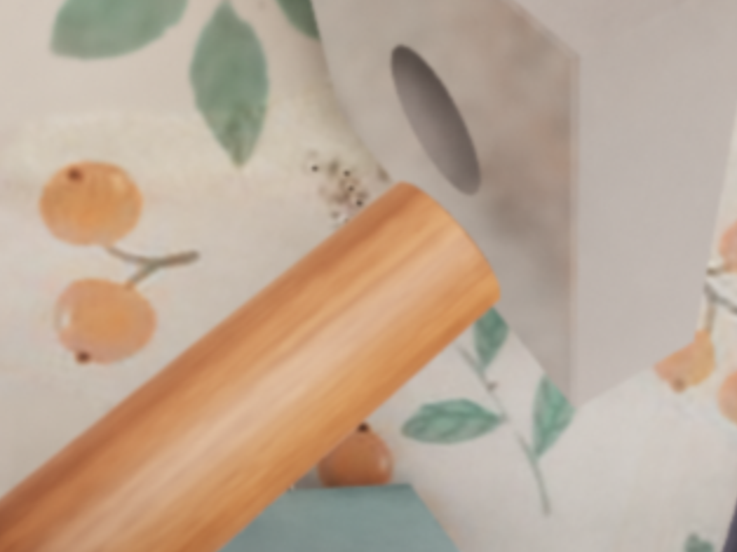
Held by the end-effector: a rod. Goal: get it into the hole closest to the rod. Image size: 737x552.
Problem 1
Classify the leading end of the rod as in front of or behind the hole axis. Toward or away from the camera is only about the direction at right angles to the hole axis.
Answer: In front
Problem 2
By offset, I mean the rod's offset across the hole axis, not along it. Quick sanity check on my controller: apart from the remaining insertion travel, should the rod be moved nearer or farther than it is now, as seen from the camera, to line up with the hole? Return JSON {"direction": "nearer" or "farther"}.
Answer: {"direction": "farther"}
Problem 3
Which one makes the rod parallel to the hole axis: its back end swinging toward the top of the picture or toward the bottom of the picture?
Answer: Up
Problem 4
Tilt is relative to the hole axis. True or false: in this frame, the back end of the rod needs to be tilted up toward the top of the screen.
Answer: True
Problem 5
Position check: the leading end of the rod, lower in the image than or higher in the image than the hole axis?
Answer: Lower
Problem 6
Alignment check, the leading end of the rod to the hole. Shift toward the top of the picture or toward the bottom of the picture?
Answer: Up
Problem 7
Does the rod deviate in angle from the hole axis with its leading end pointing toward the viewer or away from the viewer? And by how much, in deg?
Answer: 0°
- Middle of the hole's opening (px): (433, 120)
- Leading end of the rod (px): (447, 239)
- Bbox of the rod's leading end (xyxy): [396, 179, 501, 300]
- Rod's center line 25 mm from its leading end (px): (331, 336)
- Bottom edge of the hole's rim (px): (474, 195)
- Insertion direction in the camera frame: [0.89, -0.45, 0.12]
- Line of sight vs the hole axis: 73°
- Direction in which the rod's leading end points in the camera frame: [0.78, -0.61, 0.15]
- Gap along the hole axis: 11.2 mm
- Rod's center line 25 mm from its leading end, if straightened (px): (314, 310)
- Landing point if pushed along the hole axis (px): (505, 208)
